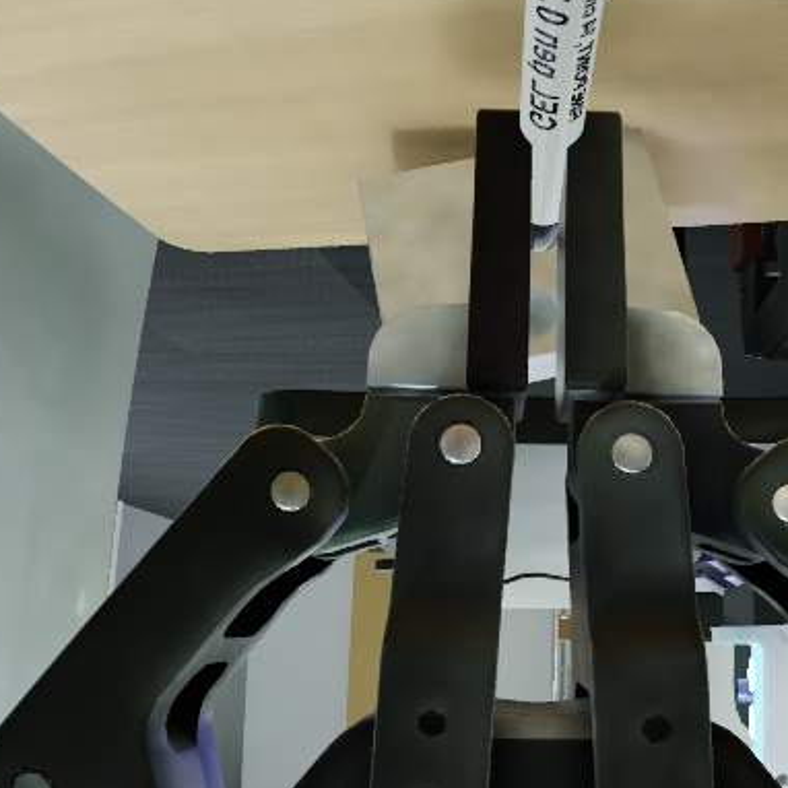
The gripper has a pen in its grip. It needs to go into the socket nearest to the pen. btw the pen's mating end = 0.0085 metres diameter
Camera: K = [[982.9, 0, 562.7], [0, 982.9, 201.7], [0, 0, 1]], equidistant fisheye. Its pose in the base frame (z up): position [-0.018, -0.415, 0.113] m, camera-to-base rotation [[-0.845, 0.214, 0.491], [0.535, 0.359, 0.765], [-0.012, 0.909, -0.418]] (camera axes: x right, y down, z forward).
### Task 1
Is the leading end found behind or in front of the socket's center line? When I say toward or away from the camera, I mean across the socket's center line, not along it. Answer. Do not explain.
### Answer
in front
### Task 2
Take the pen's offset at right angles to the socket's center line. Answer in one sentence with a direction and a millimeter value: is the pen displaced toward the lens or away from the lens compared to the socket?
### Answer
It is displaced 4.9 mm toward the lens.
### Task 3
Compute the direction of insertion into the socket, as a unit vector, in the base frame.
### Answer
[0.58, 0.81, 0.00]
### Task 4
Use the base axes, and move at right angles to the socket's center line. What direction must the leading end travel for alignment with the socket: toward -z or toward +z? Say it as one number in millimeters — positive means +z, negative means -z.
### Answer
-4.9
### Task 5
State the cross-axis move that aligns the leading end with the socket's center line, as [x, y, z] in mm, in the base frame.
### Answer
[-0.2, 0.1, -4.9]
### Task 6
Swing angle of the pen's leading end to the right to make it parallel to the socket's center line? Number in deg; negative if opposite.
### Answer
1
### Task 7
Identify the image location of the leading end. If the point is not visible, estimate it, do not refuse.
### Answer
[539, 238]
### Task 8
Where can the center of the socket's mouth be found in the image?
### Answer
[532, 312]
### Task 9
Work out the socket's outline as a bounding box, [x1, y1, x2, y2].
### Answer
[507, 289, 557, 335]
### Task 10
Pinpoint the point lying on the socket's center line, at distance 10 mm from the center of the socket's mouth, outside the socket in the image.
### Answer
[533, 297]
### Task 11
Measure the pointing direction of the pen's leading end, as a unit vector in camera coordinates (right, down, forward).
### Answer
[-0.07, 0.42, 0.91]
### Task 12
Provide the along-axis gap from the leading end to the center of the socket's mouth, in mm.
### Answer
53.5 mm
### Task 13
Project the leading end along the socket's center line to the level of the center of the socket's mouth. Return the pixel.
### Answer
[530, 334]
